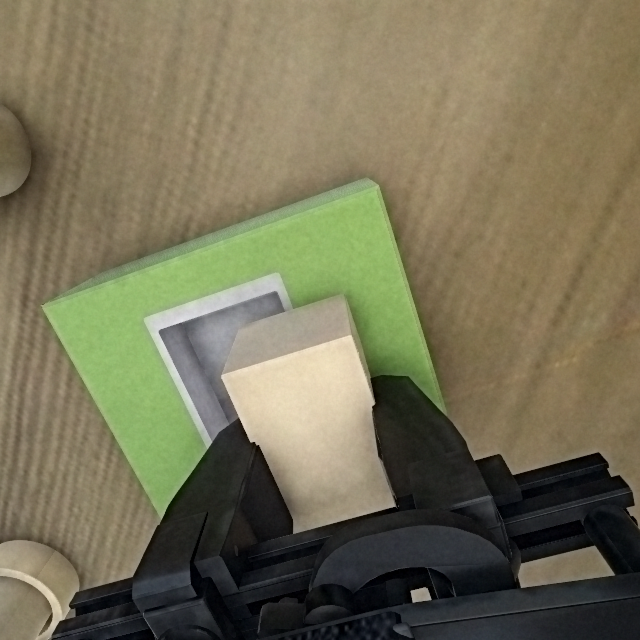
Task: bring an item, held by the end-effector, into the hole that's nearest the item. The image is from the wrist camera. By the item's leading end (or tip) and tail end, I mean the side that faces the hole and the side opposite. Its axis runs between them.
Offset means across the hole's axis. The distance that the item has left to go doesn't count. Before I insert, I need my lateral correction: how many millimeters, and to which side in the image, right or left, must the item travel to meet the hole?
18.5 mm, left
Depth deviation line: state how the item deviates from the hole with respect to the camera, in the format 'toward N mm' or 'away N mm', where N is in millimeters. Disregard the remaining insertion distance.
toward 5.8 mm
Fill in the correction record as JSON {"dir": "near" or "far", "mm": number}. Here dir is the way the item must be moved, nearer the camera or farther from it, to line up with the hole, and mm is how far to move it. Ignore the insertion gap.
{"dir": "far", "mm": 5.8}
